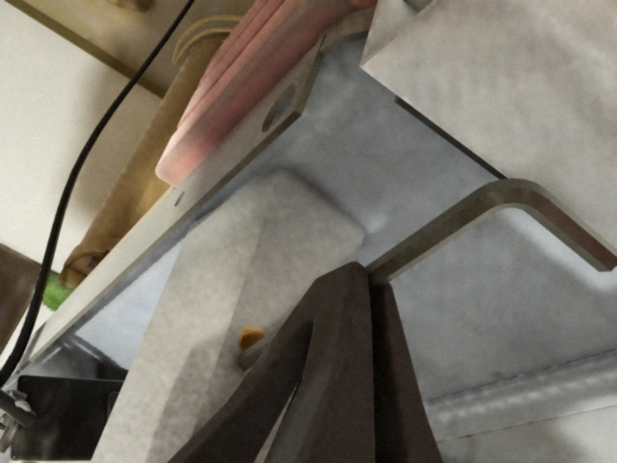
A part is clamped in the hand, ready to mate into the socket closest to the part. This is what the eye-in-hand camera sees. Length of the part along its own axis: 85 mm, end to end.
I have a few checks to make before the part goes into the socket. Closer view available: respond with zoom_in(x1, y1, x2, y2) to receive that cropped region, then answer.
zoom_in(190, 310, 310, 430)
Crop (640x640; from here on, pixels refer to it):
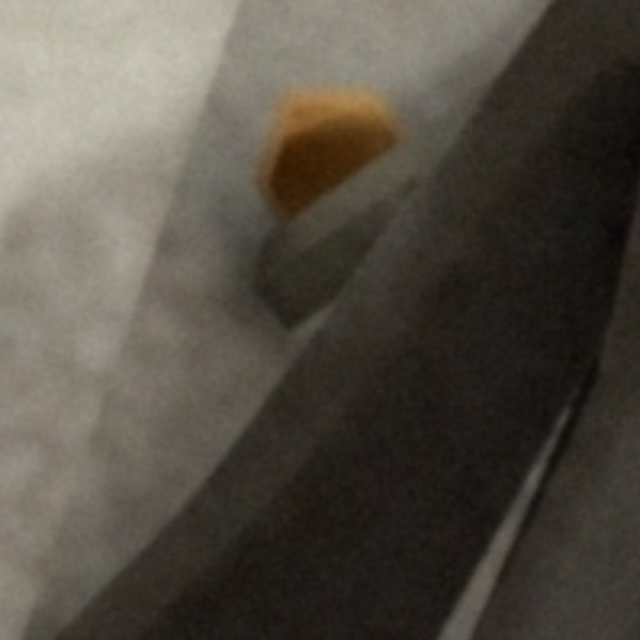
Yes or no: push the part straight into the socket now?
No. Tilt the part's rear end 9° down in the image and 6° toward the camera, pivoting on its leading end. Move the part 4 mm up in the image and 5 mm away from the camera. Then slide it straight in.
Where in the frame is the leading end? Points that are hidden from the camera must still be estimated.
(297, 284)
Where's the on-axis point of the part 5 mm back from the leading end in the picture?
(362, 242)
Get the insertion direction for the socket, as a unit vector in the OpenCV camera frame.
[-0.64, 0.34, 0.69]
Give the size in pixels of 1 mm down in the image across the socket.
21.1
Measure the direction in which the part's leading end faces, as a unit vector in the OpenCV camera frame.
[-0.64, 0.50, 0.58]
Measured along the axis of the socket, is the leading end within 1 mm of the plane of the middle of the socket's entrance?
Yes
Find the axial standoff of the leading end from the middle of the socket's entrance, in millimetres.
1 mm
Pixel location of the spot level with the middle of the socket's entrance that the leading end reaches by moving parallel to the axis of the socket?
(289, 287)
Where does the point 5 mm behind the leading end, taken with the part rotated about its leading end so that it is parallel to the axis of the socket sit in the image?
(361, 261)
